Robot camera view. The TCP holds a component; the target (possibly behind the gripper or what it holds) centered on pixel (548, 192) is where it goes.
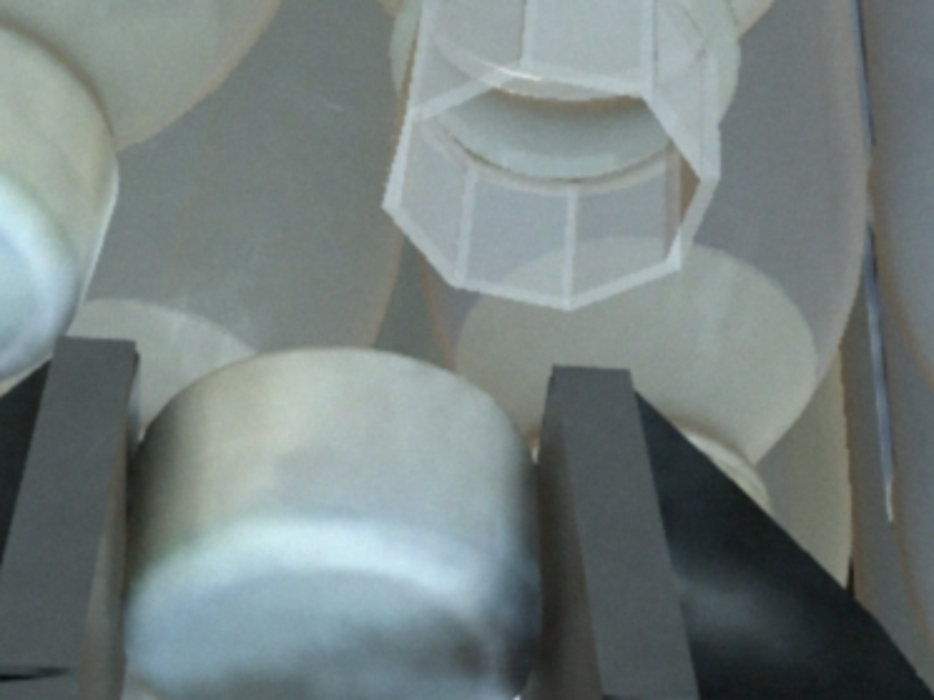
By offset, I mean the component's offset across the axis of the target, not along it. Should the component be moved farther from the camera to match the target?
No

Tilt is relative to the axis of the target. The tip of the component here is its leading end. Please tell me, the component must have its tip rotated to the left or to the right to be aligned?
To the right.

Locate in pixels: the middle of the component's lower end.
x=335, y=477

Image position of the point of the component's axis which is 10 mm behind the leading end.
x=332, y=579

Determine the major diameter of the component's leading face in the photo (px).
402

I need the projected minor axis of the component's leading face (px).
247

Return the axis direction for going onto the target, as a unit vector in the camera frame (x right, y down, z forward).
[0.11, -0.75, 0.66]

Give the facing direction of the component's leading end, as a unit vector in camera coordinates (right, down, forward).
[0.01, -0.76, 0.65]

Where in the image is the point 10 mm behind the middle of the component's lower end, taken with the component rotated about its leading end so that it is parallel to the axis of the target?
x=320, y=577

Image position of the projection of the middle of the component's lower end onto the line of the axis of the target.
x=536, y=354

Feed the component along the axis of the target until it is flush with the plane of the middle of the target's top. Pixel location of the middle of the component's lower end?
x=360, y=319

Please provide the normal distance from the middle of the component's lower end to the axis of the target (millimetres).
22
